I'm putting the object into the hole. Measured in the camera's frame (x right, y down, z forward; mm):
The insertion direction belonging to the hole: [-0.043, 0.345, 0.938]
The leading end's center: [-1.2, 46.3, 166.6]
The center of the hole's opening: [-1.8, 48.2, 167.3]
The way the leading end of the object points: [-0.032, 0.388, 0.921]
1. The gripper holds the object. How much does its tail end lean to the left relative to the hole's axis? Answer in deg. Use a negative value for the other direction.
0.6
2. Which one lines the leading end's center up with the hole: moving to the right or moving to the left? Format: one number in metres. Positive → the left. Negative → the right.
0.0005
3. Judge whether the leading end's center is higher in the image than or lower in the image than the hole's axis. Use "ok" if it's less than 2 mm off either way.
ok
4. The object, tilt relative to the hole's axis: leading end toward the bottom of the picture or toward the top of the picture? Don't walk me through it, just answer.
Down
